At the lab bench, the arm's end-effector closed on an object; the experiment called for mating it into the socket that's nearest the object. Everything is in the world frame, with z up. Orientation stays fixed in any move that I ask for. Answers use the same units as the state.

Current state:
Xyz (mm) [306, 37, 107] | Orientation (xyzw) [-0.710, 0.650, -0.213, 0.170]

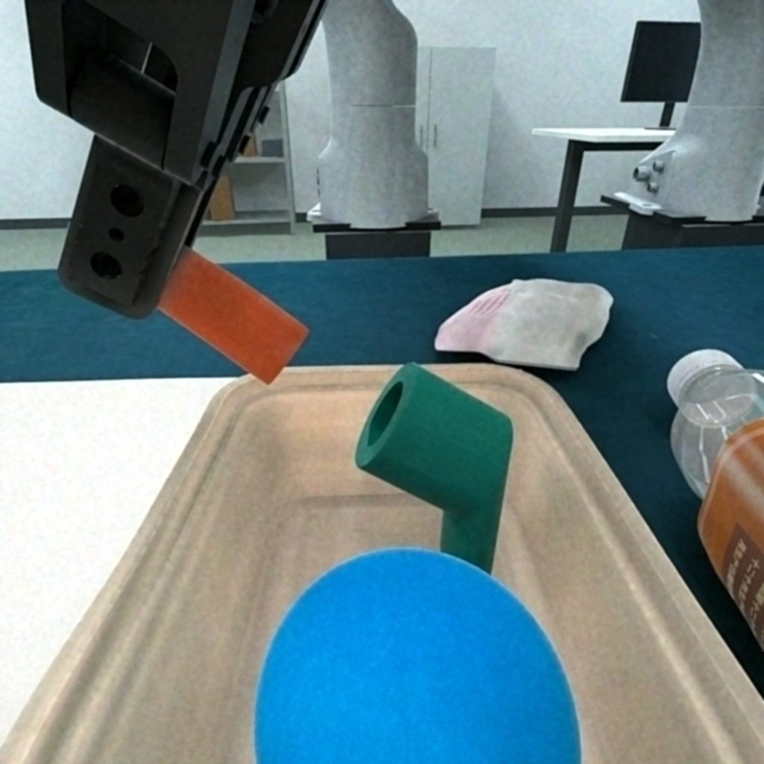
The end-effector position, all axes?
[306, 37, 107]
